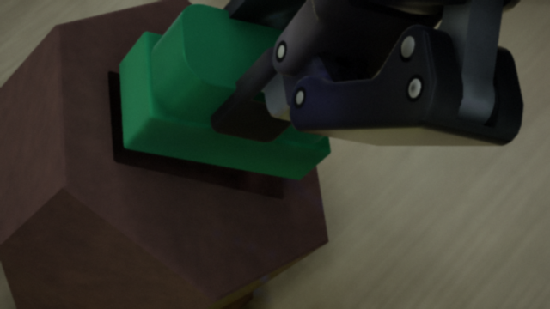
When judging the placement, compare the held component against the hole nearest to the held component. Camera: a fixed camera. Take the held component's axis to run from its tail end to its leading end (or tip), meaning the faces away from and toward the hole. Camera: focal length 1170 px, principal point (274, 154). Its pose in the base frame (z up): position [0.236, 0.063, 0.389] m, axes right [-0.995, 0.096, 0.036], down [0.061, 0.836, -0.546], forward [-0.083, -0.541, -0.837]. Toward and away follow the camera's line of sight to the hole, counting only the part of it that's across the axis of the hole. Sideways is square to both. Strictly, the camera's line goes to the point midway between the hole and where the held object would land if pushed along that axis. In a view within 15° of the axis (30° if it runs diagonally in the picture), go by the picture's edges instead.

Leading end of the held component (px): (212, 122)
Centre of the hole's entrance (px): (198, 136)
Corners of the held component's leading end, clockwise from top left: (119, 62), (290, 99), (301, 180), (123, 148)
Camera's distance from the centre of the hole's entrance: 38.1 cm
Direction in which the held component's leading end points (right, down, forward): [-0.50, 0.47, 0.73]
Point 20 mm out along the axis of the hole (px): (233, 107)
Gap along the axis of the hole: 9.1 mm
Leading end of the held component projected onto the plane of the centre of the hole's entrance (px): (196, 135)

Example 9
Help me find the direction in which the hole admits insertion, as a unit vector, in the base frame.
[0.56, -0.04, -0.83]

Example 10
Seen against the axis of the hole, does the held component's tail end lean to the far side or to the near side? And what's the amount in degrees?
5° to the near side

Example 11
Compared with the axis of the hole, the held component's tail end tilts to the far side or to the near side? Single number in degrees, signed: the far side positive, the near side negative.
-5

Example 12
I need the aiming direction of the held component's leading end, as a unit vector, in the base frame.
[0.47, -0.05, -0.88]

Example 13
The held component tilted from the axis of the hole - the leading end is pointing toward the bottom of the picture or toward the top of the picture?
Down

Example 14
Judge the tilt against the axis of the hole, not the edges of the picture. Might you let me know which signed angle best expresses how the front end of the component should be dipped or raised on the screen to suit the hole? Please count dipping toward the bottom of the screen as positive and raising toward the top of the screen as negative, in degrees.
-4°

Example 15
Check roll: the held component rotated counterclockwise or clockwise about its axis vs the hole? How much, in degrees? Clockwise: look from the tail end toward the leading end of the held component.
1° clockwise
